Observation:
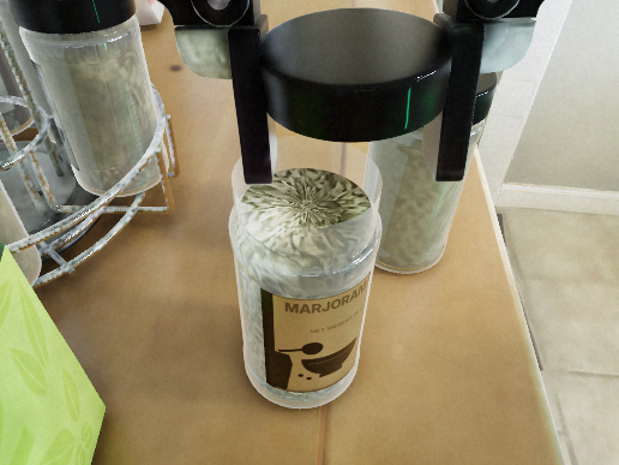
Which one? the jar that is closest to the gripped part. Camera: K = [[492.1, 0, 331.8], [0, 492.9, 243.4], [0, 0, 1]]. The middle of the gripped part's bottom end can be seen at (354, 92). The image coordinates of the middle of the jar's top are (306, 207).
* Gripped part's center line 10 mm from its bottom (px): (353, 52)

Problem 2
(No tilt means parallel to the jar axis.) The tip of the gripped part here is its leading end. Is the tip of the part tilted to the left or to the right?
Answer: The tip is tilted to the right.

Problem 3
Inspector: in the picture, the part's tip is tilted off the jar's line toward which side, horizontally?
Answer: Right
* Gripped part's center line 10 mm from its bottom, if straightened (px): (358, 52)
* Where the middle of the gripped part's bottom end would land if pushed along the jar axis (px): (343, 195)
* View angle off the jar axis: 49.7°

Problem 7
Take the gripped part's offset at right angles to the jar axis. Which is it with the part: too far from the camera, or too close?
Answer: Too far from the camera, 6.2 mm.

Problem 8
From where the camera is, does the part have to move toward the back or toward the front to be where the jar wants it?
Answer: front
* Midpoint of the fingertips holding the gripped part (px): (351, 174)
